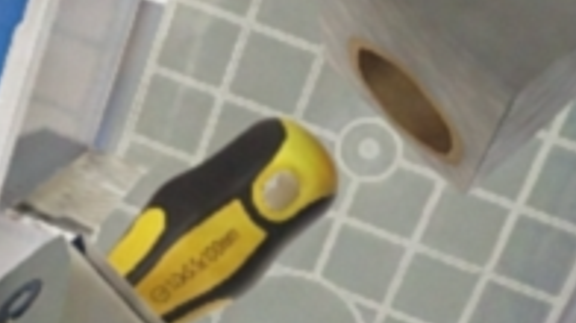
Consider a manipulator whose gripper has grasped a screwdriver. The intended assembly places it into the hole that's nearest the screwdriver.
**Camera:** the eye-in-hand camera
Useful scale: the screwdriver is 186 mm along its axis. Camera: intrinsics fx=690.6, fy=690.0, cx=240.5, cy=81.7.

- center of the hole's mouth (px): [402, 101]
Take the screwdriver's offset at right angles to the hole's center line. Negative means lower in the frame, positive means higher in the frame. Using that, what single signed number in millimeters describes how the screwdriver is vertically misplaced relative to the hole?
+4.4 mm
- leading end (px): [320, 143]
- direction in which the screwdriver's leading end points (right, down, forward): [0.77, -0.62, 0.13]
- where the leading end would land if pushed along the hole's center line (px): [374, 97]
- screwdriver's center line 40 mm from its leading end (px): [173, 265]
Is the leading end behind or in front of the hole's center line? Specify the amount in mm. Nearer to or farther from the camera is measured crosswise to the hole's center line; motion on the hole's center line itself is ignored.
behind, 13.4 mm
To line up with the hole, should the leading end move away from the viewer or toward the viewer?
toward
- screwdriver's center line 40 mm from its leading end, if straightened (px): [173, 266]
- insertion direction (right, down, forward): [0.77, -0.62, 0.14]
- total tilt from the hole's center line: 1°
